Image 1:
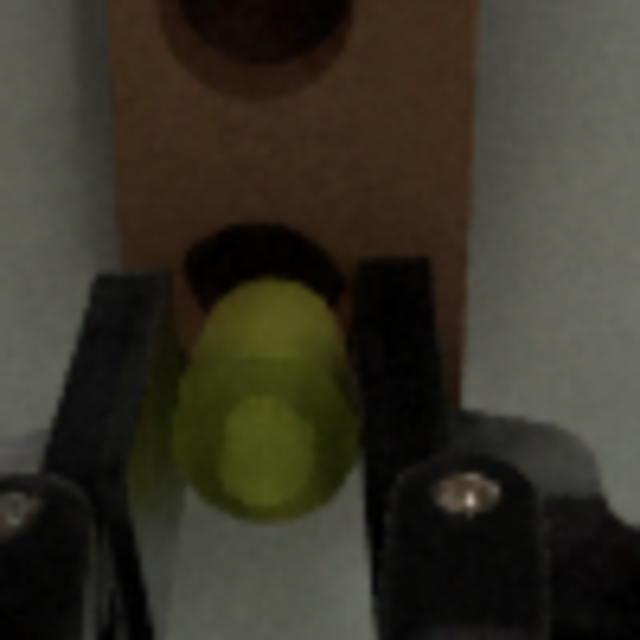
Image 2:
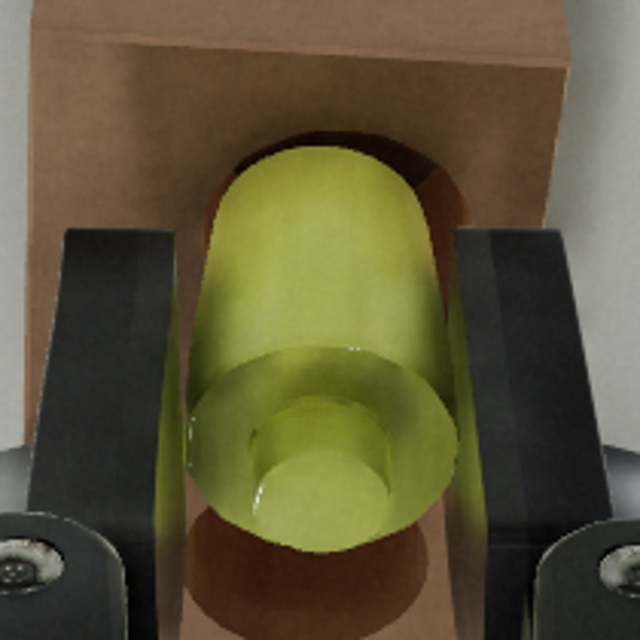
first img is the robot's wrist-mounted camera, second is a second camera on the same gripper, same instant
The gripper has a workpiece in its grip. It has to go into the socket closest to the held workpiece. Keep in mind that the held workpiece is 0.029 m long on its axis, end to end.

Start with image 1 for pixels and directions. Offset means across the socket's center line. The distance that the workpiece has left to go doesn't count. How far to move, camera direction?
2.8 mm toward the camera.

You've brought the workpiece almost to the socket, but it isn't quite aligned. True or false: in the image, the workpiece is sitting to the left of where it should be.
False

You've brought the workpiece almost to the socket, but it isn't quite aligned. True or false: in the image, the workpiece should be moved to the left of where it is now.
True
